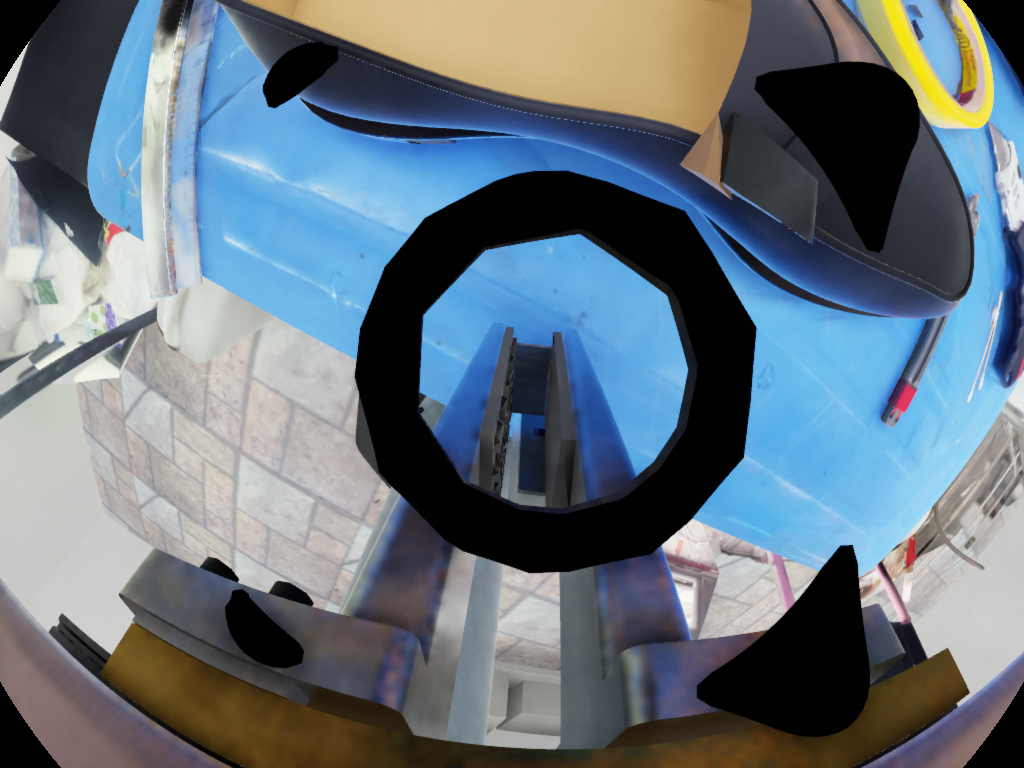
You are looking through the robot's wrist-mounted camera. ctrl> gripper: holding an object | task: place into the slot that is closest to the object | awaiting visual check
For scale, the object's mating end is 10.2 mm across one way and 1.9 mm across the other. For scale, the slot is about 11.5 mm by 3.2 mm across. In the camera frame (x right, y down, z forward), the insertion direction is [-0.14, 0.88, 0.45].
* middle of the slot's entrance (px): [560, 434]
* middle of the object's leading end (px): [527, 414]
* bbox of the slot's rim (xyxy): [538, 429, 580, 440]
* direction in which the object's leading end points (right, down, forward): [-0.07, 0.89, 0.46]
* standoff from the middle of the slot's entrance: 2.1 mm
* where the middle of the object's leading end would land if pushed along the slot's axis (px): [526, 420]
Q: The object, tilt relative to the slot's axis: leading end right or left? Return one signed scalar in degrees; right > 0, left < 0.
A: 4.3
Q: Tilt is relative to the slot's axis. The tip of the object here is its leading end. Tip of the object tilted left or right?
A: Right
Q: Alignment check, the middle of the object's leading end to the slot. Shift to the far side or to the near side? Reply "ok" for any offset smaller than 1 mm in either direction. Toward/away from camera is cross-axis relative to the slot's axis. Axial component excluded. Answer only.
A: near side
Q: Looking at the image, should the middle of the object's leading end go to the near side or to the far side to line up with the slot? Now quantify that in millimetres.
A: 3.3 mm to the near side
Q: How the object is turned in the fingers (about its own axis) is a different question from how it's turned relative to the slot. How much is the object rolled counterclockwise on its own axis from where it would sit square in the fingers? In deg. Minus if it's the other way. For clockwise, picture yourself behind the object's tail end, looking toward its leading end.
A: -1.9
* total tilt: 4.4°
